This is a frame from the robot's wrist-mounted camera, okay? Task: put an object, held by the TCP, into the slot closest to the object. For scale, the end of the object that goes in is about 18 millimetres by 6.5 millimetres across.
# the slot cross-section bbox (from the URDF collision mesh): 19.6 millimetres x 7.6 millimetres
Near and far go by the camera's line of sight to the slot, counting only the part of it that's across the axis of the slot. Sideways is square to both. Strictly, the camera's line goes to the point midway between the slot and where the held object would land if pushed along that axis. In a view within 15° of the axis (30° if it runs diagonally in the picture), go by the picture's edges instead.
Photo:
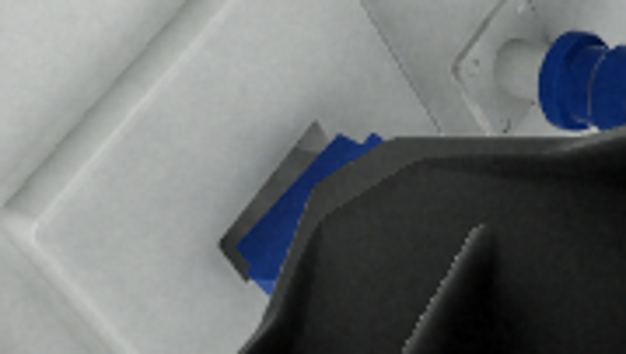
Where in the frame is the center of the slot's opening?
(282, 200)
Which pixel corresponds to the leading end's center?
(304, 207)
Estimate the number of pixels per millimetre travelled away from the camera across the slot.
5.9
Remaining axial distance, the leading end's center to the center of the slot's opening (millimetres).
4.2 mm
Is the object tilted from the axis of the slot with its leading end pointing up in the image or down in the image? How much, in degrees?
Up, 6°
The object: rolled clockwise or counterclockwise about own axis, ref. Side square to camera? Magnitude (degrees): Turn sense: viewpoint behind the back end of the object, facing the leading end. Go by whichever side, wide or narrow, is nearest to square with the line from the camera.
Clockwise, 11°
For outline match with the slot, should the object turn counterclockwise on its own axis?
No
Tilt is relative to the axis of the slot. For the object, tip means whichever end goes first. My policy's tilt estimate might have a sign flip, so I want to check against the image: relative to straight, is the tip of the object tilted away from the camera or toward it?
The tip is tilted away from the camera.
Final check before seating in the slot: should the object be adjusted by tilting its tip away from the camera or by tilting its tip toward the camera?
It should be adjusted by tilting its tip 20° toward the camera.
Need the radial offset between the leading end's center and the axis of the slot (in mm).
0.3 mm
